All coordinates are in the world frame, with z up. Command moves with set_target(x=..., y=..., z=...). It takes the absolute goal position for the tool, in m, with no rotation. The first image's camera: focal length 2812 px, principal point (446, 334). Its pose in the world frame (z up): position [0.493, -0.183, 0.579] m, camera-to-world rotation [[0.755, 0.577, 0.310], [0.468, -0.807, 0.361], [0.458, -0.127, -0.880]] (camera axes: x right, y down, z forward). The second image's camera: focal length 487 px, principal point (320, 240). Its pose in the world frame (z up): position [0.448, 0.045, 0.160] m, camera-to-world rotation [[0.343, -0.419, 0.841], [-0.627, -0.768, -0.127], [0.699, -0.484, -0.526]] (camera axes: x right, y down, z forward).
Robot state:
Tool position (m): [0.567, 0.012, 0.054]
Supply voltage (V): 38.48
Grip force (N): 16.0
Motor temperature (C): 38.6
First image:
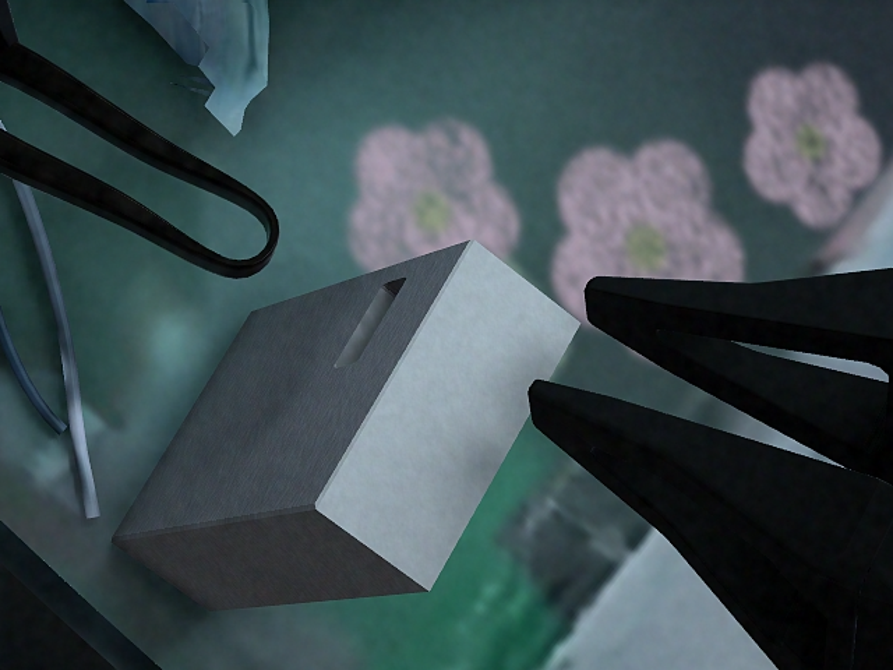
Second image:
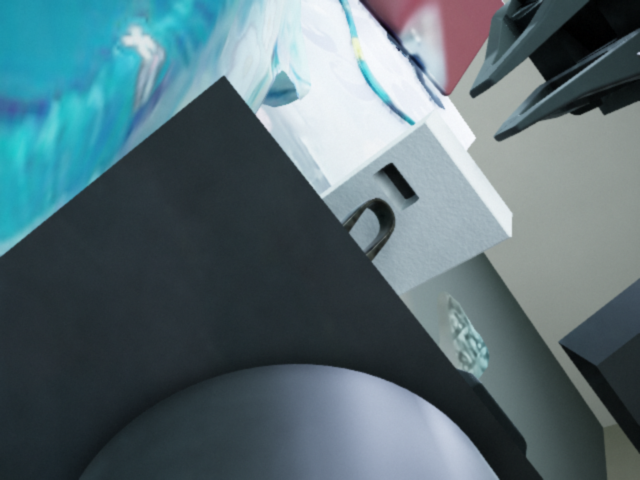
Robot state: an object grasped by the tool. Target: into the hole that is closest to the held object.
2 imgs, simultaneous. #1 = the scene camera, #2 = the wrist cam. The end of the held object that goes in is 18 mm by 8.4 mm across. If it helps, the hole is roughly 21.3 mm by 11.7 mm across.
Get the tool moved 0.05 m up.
set_target(x=0.567, y=0.012, z=0.104)
